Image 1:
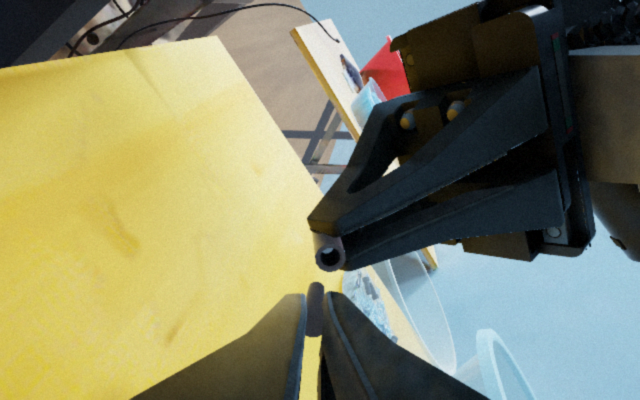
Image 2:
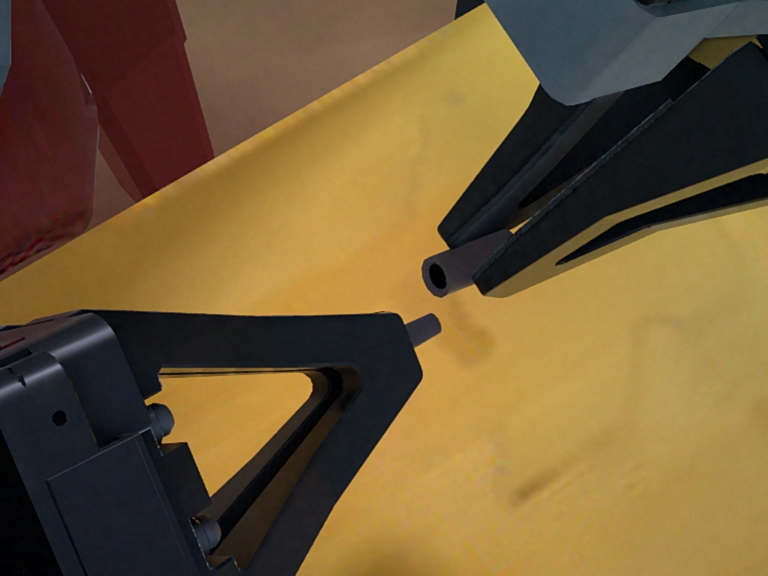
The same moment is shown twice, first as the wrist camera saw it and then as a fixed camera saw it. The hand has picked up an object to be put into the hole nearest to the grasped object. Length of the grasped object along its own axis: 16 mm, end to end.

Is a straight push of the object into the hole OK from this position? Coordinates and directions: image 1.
Not yet. Tilt the object's back end 6° right and 5° toward the camera, pivoting on its leading end. Move the object 4.9 mm right and 8.0 mm toward the camera. Then guide it straight in.
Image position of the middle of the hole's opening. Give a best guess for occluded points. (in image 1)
(330, 258)
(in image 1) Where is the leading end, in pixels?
(316, 288)
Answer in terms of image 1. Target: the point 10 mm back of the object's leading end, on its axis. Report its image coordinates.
(314, 310)
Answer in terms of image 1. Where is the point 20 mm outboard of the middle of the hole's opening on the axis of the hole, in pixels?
(336, 293)
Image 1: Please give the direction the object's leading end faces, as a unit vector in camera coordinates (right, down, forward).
[0.05, -0.35, 0.94]
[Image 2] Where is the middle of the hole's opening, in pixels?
(436, 277)
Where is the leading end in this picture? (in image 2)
(434, 323)
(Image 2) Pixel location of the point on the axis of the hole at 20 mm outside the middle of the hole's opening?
(356, 307)
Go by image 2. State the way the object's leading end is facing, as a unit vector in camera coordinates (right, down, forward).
[0.78, -0.39, 0.48]
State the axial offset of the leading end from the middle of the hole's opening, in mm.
1.4
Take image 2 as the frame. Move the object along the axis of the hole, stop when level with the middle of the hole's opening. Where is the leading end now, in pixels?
(439, 321)
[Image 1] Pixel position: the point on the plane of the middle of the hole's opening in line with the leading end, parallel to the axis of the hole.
(316, 286)
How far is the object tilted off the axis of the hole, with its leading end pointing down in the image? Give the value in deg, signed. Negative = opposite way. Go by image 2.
-5
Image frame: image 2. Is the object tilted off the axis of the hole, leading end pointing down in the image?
No
